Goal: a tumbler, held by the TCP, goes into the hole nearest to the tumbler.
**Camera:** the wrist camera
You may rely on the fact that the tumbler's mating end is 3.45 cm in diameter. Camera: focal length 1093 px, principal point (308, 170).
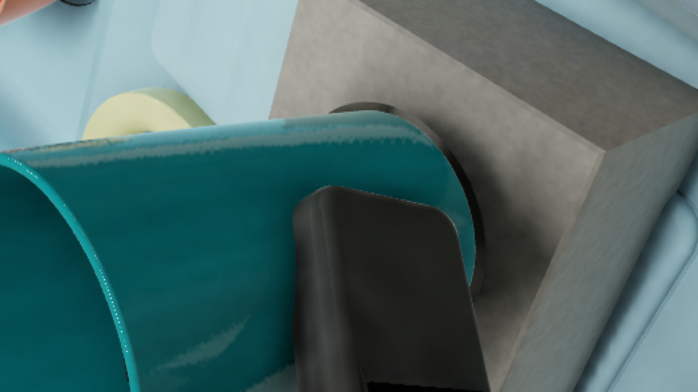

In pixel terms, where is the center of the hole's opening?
(381, 225)

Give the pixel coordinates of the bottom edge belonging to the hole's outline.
(429, 343)

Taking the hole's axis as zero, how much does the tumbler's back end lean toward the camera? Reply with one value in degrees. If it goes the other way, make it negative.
-3.3

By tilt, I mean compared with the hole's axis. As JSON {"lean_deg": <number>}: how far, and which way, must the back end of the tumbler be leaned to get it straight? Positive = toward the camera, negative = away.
{"lean_deg": 3.3}

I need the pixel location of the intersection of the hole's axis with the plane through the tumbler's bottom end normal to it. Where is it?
(338, 243)

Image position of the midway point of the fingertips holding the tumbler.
(262, 262)

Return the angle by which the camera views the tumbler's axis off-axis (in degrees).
47.1

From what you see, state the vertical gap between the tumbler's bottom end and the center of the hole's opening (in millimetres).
9

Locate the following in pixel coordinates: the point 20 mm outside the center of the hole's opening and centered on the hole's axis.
(284, 265)

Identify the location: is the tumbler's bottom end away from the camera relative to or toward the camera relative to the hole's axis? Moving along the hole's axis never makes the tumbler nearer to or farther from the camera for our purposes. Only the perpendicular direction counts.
toward

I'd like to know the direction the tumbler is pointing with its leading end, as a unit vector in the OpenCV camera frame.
[0.74, -0.21, 0.64]

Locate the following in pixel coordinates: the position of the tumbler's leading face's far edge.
(320, 250)

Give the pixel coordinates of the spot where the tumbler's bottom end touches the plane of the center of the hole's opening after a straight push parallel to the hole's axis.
(430, 205)

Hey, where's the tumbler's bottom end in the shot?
(387, 223)

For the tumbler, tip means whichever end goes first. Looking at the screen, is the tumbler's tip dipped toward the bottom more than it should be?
Yes

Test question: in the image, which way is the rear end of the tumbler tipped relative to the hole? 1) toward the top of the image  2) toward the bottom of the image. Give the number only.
1

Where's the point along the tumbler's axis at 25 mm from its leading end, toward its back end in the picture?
(241, 274)
